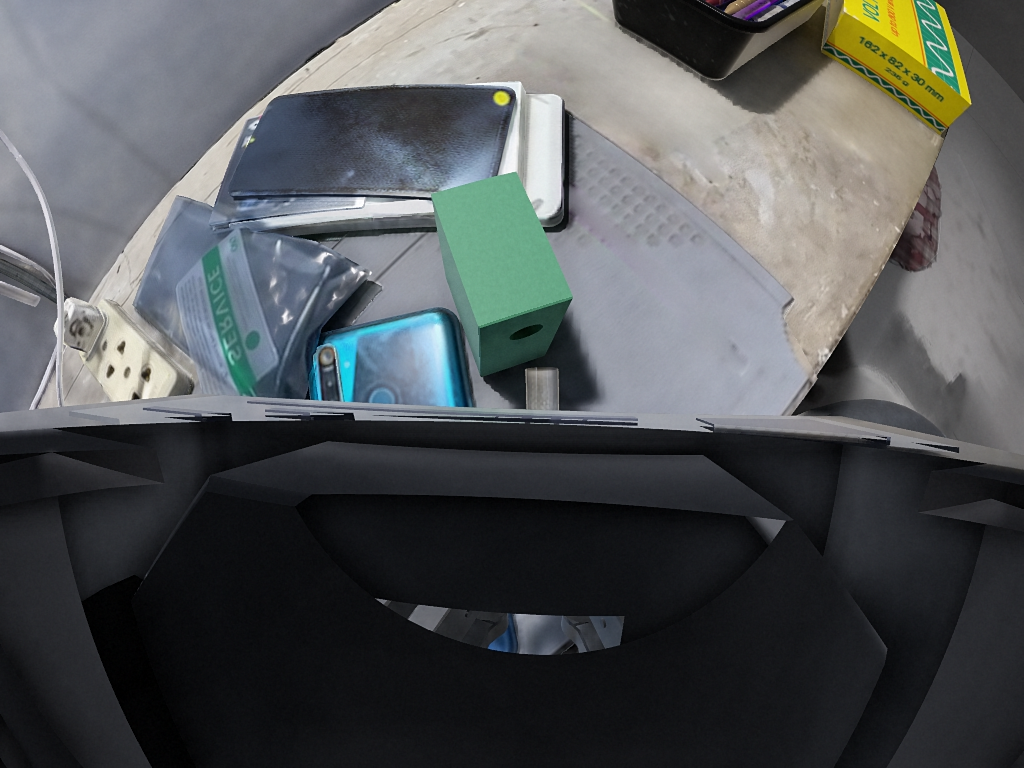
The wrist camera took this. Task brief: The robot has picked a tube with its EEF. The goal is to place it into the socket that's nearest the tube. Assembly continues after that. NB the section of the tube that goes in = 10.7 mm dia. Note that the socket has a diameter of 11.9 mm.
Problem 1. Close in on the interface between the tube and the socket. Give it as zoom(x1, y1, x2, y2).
zoom(450, 280, 590, 420)
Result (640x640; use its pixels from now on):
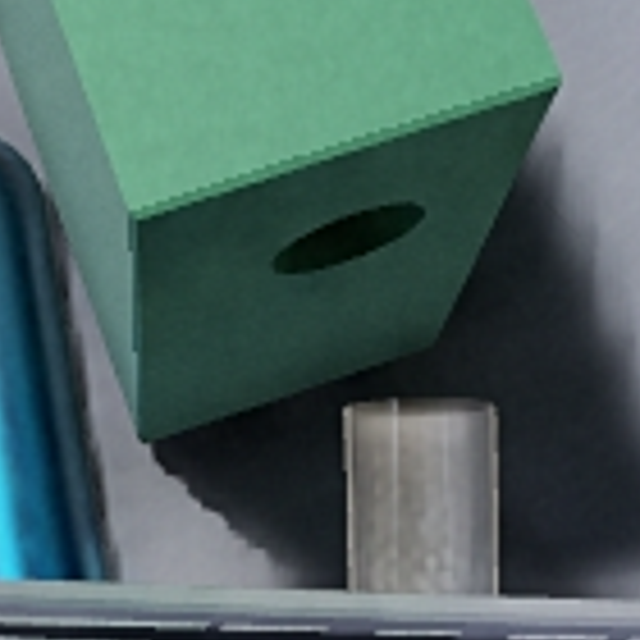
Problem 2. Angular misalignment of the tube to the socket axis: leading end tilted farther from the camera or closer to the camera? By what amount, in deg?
Closer, 3.3°
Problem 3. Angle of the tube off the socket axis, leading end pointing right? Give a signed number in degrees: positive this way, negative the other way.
19.5
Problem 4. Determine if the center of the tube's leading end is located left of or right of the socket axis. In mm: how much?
Right, 0.5 mm
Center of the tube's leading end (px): x=419, y=407
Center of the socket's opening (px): x=348, y=239
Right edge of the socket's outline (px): x=425, y=209
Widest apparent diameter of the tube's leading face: 150 px
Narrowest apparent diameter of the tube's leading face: 17 px
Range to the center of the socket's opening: 15.0 cm
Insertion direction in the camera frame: [-0.34, -0.92, 0.17]
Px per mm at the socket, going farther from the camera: 3.6
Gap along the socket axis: 13.4 mm
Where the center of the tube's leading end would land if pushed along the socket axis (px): x=354, y=238
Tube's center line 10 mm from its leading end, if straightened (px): x=469, y=536
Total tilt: 19.7°
